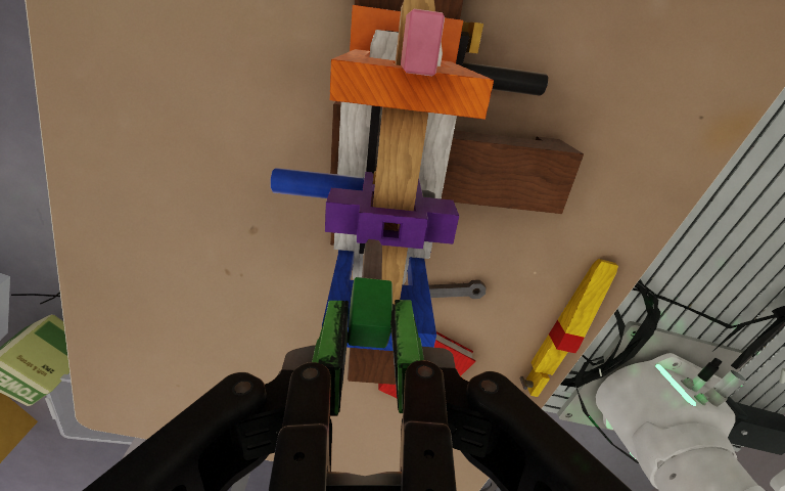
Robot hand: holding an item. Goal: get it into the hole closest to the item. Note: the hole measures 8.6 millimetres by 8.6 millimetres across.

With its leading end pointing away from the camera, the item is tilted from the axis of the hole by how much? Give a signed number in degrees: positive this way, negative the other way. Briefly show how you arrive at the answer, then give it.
If it were straight, the item would be seen about 29° from end-on
It's seen about 44° from end-on
Its back end leans 44 - 29 = 15° away from the camera, so its leading end points towards the camera
Answer: -15

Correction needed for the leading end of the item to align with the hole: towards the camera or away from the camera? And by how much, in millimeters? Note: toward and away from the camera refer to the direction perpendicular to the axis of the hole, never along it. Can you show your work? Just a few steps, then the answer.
Leading end at (372, 243), hole at (391, 231)
Gap along the axis ≈ 18.8 mm
Pushed straight in, it lands at (374, 225)
Its miss has a component of 4.8 px towards the camera
Scale that way ≈ 1.72 px/mm
Offset = 4.8 / 1.72 = 2.8 mm
Answer: 2.8 mm away
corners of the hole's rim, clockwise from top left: (383, 222), (401, 224), (399, 239), (381, 238)
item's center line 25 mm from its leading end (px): (371, 283)
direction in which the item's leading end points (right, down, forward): [-0.01, -0.70, 0.72]
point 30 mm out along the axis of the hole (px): (392, 260)
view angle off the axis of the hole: 27 degrees
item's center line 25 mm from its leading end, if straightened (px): (370, 271)
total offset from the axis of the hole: 9.6 mm
